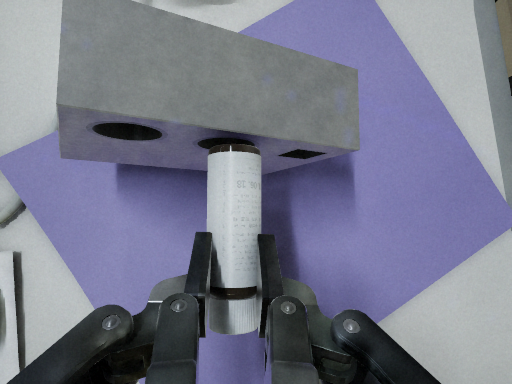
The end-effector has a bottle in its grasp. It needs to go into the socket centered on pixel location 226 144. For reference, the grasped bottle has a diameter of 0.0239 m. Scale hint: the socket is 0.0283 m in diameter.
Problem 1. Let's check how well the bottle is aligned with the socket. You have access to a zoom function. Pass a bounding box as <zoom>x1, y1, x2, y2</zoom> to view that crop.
<zoom>70, 70, 380, 380</zoom>
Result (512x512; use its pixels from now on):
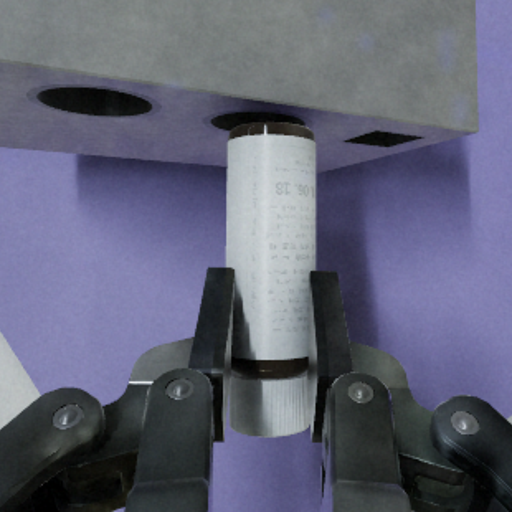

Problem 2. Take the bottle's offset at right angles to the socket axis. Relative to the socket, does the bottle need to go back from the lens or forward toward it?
Back from the lens, 16 mm.

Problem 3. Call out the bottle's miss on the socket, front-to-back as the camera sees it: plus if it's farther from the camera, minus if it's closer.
-16 mm

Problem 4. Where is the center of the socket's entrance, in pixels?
(258,123)

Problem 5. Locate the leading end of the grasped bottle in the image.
(272,130)

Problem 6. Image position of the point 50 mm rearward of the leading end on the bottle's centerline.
(270,316)

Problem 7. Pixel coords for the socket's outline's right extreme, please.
(305,124)

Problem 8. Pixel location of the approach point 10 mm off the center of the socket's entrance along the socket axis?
(257,156)

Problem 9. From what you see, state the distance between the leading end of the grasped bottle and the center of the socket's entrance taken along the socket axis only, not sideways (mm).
6 mm

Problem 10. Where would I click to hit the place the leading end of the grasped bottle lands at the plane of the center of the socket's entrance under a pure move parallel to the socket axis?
(272,110)

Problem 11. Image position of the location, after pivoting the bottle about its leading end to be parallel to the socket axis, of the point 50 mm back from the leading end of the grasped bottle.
(270,316)

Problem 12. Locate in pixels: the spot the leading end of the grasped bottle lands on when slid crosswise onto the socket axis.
(257,141)
